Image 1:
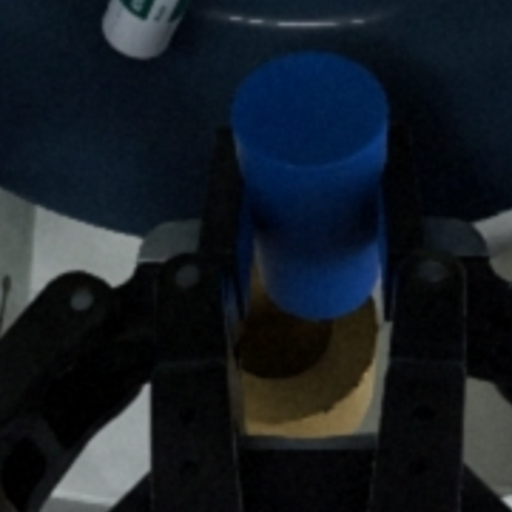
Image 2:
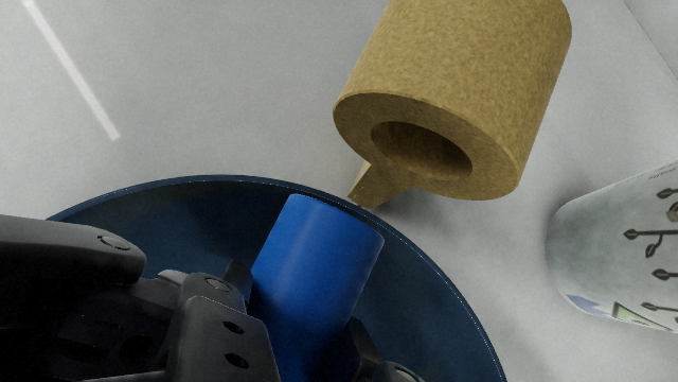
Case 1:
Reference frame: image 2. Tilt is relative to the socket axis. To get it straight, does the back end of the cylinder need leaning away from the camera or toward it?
Toward the camera

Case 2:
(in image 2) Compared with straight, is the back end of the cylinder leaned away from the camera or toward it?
Away from the camera

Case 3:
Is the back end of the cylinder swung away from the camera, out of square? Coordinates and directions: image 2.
Yes

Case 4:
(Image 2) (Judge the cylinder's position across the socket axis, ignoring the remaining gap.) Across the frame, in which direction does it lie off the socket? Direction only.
left

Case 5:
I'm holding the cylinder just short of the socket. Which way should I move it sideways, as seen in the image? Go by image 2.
Right.

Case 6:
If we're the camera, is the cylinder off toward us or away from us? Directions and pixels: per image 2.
away from us
